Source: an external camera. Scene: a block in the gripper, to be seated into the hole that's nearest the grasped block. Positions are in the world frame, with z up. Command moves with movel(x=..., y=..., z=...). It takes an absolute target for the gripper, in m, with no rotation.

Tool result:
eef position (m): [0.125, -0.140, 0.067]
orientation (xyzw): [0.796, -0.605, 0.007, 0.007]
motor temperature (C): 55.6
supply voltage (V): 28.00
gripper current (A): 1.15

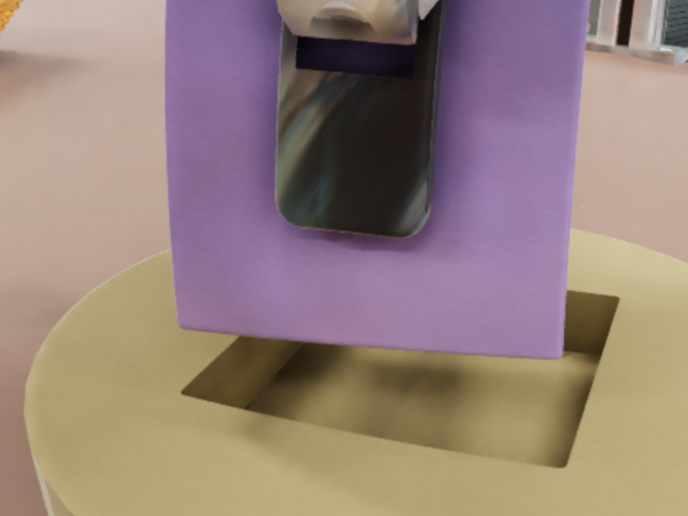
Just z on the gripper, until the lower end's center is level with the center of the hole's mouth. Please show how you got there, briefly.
Now at [0.125, -0.140, 0.067]
Move by [0.000, 0.000, -0.013]
x: 0.125 + 0.000 = 0.125
y: -0.140 + 0.000 = -0.140
z: 0.067 - 0.013 = 0.054
Final answer: movel(x=0.125, y=-0.140, z=0.054)

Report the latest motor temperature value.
55.6 C
